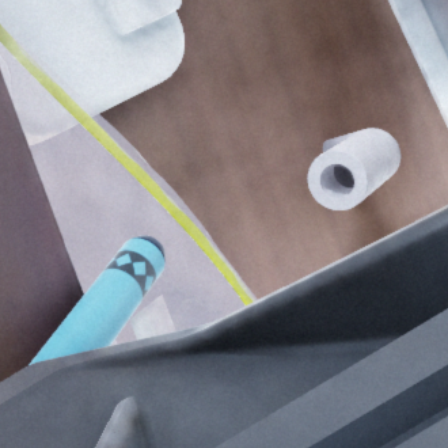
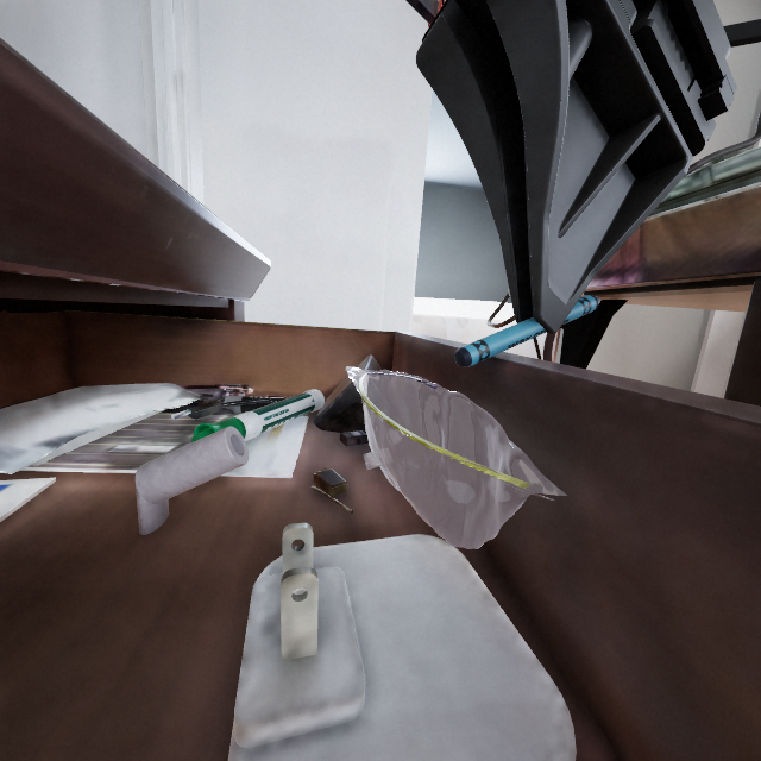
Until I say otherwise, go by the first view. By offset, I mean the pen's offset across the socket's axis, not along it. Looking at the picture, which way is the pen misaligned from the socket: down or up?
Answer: Up
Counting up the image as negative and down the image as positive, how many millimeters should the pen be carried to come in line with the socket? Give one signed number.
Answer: +7.1 mm
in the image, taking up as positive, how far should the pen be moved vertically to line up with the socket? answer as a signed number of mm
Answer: -7.1 mm
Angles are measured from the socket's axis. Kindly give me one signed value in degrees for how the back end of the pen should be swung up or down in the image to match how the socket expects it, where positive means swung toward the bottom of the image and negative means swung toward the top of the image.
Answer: -19°
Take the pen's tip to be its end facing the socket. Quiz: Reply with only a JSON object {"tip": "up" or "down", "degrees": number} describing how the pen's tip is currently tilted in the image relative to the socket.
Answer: {"tip": "up", "degrees": 19}
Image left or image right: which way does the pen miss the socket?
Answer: Image left
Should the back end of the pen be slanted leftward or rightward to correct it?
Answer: It should be slanted leftward.
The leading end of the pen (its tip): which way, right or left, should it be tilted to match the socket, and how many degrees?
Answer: Right, 2°
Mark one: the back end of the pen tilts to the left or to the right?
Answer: right
